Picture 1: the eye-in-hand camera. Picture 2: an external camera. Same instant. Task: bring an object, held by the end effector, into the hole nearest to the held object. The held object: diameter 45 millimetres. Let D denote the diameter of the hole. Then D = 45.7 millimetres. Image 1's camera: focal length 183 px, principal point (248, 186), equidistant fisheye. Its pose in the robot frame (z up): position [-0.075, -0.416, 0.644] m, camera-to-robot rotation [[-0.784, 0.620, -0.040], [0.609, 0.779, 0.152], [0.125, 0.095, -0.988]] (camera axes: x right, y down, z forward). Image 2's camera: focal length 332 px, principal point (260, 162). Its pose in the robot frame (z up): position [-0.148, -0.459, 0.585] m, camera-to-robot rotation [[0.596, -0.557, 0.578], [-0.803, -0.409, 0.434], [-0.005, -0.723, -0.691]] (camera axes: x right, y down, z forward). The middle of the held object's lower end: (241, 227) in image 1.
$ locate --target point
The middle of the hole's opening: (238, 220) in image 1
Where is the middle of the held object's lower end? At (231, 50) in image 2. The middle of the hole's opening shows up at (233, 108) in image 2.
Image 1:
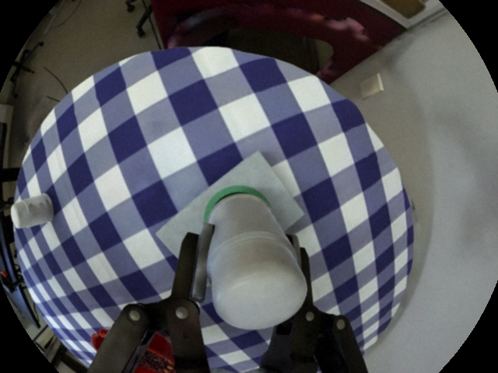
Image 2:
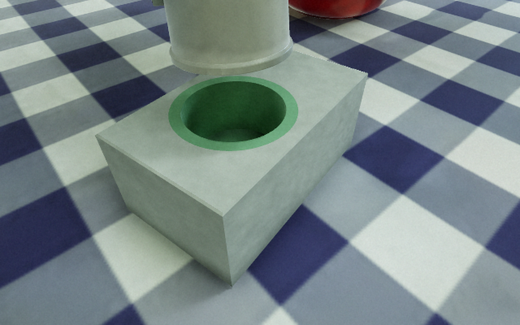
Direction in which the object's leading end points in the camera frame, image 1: [-0.14, -0.19, 0.97]
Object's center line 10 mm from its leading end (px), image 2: (229, 22)
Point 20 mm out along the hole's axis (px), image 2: (230, 65)
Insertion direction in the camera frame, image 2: [0.01, 0.72, 0.69]
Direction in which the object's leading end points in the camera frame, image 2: [0.05, 0.78, 0.62]
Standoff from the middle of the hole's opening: 27.7 mm
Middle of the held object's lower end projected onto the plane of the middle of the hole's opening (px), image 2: (236, 112)
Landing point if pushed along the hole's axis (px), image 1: (238, 216)
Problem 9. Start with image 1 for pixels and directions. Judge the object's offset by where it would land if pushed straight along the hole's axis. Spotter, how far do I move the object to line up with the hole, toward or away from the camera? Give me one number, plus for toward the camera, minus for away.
-3.3 mm
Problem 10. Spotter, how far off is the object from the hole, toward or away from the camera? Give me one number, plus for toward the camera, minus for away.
+3.3 mm
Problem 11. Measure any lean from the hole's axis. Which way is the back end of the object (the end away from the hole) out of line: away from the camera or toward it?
Away from the camera
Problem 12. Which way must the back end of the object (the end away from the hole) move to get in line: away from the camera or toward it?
Toward it
